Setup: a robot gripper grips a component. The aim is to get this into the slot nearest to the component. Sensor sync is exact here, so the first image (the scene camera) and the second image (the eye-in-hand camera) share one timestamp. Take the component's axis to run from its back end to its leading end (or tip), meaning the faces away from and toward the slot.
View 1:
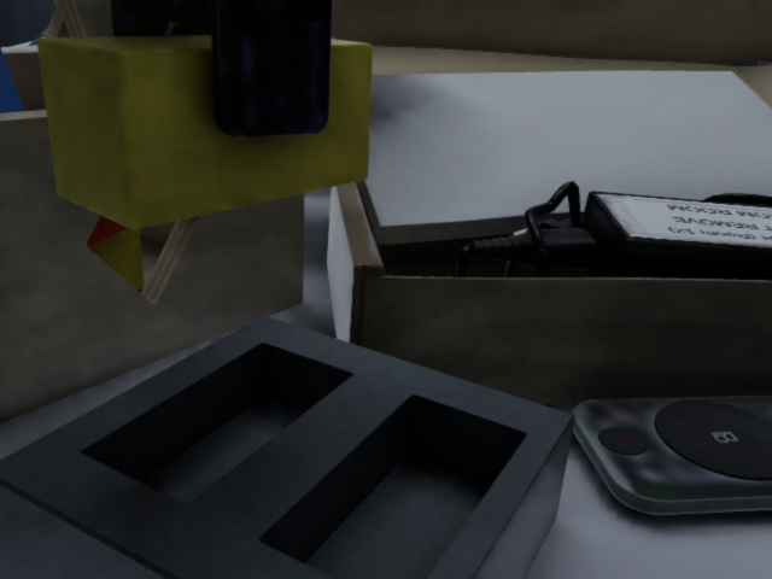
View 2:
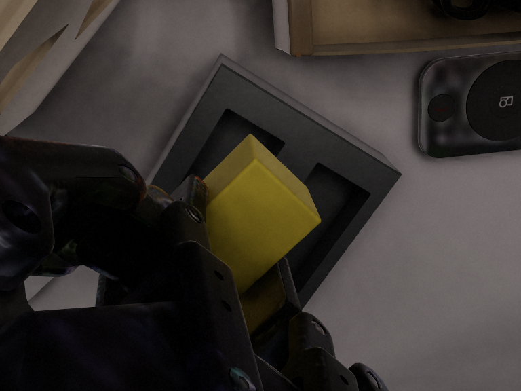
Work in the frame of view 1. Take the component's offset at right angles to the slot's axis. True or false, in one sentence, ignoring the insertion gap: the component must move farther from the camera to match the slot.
False, it must not move farther from the camera.
